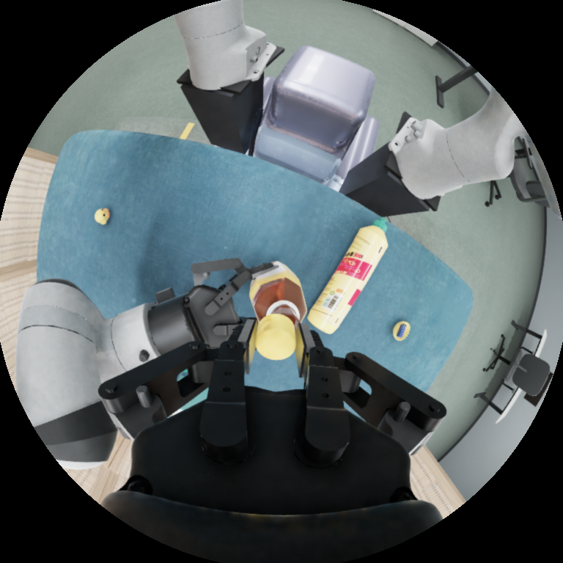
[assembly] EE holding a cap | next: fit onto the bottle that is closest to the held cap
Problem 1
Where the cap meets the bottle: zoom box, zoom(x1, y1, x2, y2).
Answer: zoom(230, 270, 330, 370)
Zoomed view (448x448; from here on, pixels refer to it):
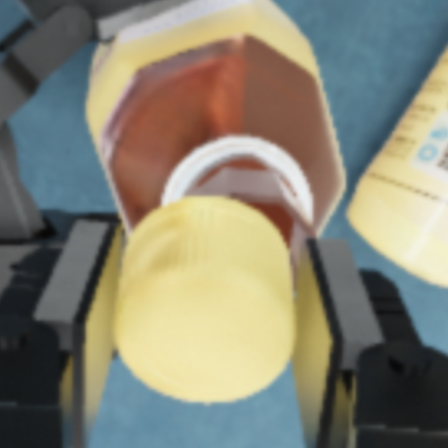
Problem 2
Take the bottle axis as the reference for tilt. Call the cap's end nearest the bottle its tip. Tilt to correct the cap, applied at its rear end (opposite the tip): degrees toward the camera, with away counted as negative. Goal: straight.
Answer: 10°
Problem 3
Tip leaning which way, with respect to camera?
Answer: Toward the camera.
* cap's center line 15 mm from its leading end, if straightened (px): (216, 307)
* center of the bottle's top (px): (249, 255)
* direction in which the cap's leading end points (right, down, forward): [0.00, -0.38, 0.92]
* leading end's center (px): (209, 267)
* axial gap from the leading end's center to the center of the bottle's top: 3.9 mm
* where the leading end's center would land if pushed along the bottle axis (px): (208, 257)
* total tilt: 12°
